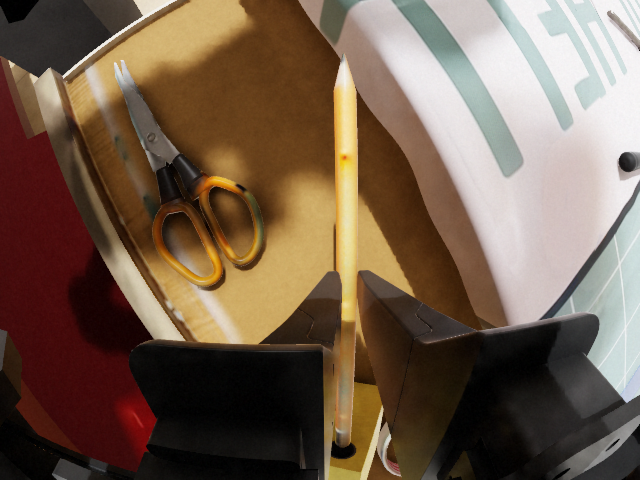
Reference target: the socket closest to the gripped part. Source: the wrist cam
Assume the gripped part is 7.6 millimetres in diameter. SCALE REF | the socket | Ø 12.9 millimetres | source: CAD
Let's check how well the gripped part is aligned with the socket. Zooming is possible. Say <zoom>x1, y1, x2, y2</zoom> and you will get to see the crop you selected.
<zoom>290, 380, 390, 480</zoom>
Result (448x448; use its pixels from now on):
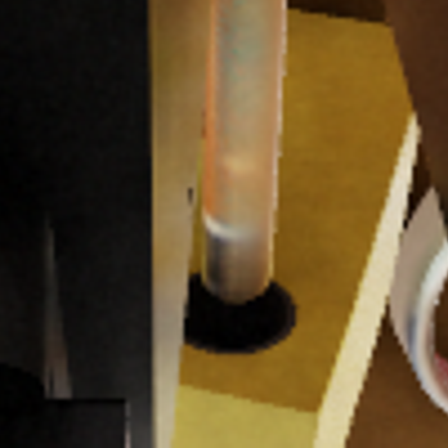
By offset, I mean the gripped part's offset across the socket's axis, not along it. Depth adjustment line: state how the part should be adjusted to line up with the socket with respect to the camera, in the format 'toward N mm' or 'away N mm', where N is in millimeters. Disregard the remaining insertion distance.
toward 3.5 mm
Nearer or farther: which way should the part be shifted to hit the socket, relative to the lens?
Nearer
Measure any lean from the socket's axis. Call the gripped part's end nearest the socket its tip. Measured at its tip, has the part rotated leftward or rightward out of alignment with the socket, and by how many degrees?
Rightward, 3°
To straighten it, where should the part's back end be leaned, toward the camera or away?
It should be leaned away from the camera.
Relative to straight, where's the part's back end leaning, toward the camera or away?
It's leaning toward the camera.
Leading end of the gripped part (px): [236, 284]
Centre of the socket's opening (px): [229, 310]
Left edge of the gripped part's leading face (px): [202, 282]
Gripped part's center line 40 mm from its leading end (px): [245, 22]
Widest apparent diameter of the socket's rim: 118 px
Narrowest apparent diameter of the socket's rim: 75 px
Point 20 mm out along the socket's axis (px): [245, 174]
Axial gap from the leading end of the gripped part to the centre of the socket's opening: 1.0 mm
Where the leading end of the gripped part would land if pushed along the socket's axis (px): [235, 291]
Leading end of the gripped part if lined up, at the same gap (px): [230, 304]
